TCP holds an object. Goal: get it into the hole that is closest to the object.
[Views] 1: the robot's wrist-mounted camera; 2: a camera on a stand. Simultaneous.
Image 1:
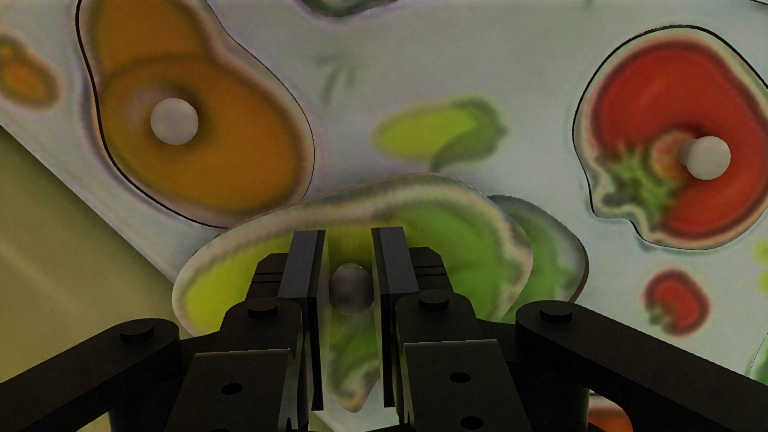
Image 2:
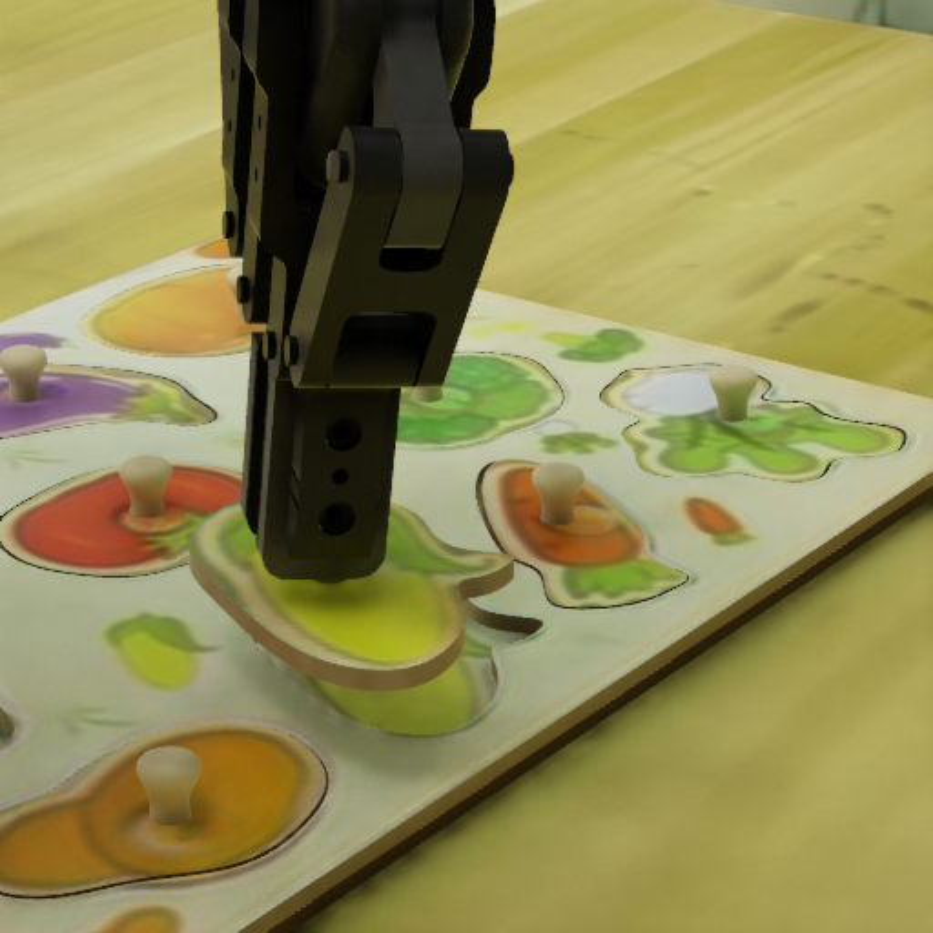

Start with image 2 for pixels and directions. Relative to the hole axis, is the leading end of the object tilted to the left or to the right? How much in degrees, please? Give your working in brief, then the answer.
Leading end at [343, 589]
10 mm back along its center line: [341, 538]
If it were straight, that would be at [342, 538]
The difference has a component of 1.1 px to the left
At about 5.57 px/mm, that's 1.1 / 5.57 = 0.2 mm
Its rear end leans asin(0.2 / 10) = 1° that way, so its leading end points to the right
Answer: right, 1°

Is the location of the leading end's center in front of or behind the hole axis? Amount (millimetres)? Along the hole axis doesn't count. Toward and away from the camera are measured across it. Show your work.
Image 2: leading end at [343, 589], hole at [378, 631]
Image 1: leading end at [359, 282], hole at [438, 293]
Let g be the gap along the axis, d the offset away from image 2's camera, and s the offset to the right in image 2
s ≈ -6.6 mm
In image 2 it looks 7.8 mm out along the axis: 0.9 g + 0.43 d = 7.8
In image 1 it looks -16.4 mm across the axis (right is positive): 0.86 d - 0.51 s = -16.4
Solving: g = 19.6 mm, d = -23.0 mm
Answer: in front, 23.0 mm
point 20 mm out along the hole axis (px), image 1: [450, 322]
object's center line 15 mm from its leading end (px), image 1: [361, 304]
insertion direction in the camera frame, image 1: [-0.06, -0.24, 0.97]
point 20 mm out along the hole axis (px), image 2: [378, 535]
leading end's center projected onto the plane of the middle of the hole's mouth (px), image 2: [343, 686]
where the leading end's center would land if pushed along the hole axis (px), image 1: [356, 257]
